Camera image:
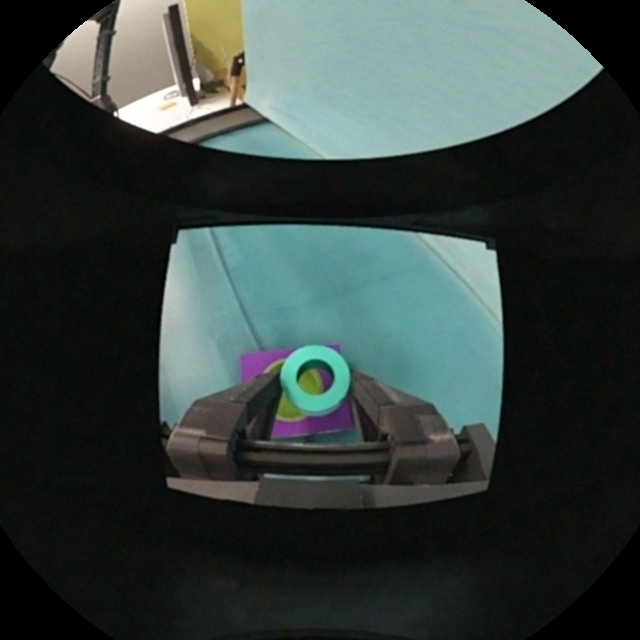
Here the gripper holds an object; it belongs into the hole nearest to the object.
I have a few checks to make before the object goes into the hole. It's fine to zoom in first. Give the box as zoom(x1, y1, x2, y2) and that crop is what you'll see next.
zoom(240, 280, 420, 460)
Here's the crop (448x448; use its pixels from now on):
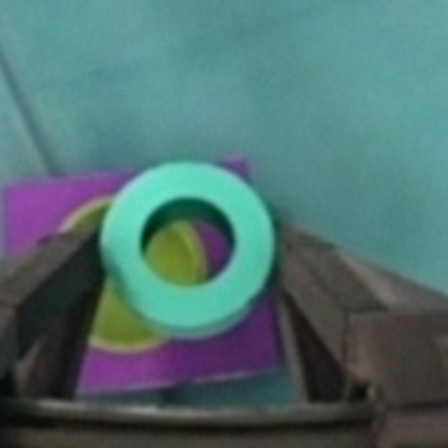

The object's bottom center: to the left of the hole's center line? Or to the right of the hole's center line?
right

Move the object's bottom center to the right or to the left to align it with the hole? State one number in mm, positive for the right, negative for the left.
-19.6

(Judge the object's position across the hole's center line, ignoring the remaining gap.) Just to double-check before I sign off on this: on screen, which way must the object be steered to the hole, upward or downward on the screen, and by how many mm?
Upward, 1.4 mm

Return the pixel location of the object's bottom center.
(188, 261)

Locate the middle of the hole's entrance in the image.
(124, 271)

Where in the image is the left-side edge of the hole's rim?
(53, 269)

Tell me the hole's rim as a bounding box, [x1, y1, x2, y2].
[54, 202, 197, 342]

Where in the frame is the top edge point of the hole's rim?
(127, 202)

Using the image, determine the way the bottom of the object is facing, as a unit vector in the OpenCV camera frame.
[-0.01, 0.50, 0.86]

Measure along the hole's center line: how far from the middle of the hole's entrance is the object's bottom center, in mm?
Hard to tell from nearly end-on: about 15 to 36 mm. A look from the side would help.

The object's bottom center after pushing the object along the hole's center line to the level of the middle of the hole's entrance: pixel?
(188, 276)

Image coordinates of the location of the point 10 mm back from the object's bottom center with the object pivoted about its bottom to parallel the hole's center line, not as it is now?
(187, 253)
